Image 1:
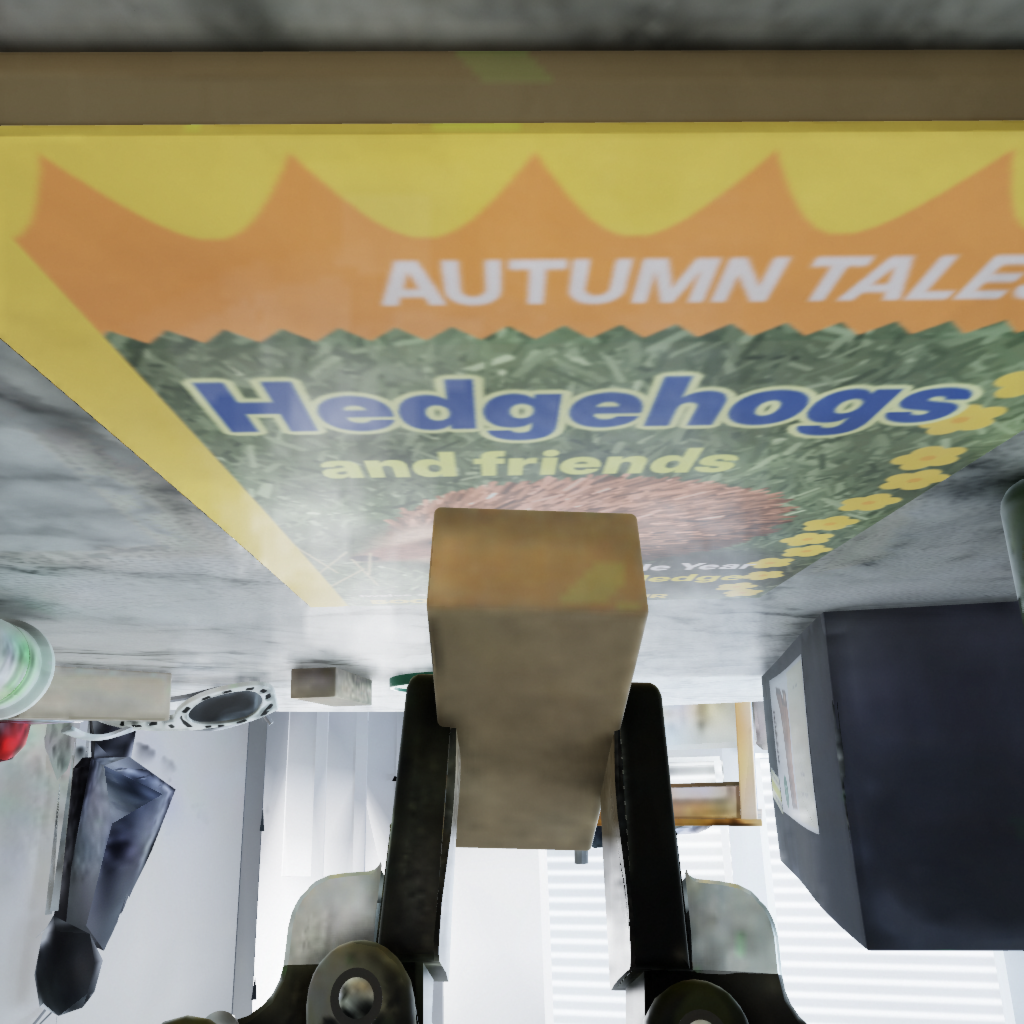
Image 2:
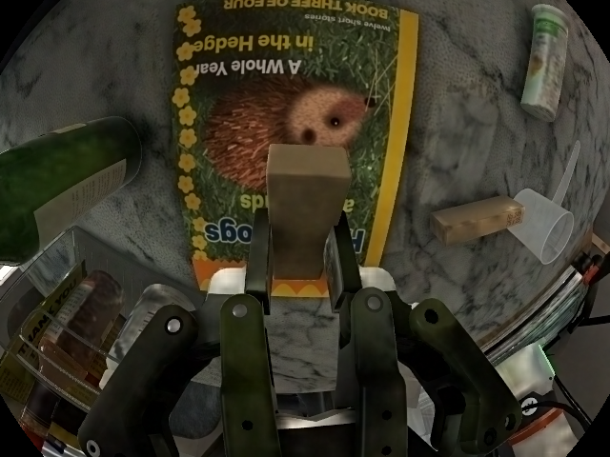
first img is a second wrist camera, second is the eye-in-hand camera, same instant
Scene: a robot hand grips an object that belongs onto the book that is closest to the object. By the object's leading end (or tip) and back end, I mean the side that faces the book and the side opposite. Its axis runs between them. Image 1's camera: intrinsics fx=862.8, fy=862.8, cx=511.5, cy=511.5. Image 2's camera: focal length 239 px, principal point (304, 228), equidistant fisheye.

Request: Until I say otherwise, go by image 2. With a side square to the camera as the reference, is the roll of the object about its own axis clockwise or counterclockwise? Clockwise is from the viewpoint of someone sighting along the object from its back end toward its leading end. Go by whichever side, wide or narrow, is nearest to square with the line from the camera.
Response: clockwise

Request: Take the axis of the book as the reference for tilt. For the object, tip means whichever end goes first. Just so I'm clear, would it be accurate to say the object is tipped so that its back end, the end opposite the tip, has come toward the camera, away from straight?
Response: No

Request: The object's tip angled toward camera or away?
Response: toward

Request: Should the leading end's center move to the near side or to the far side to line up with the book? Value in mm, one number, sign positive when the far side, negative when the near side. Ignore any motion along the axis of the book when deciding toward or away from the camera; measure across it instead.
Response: -13.7

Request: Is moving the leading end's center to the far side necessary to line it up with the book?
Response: no

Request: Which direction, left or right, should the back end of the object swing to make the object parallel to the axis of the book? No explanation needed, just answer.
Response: left

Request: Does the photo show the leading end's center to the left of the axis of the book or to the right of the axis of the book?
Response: right

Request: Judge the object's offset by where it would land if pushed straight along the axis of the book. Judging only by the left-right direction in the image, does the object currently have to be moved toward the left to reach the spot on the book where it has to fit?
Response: Yes
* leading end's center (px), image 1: (526, 664)
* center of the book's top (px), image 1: (558, 505)
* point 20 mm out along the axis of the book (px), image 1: (562, 614)
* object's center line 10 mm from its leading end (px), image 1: (526, 722)
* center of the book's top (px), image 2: (288, 166)
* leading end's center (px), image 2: (300, 214)
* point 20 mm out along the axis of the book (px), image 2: (286, 177)
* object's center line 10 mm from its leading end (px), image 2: (301, 232)
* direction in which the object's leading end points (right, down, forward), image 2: [-0.04, -0.81, 0.58]
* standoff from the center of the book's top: 30.0 mm
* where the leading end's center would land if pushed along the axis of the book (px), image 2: (300, 190)
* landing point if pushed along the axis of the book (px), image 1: (520, 482)
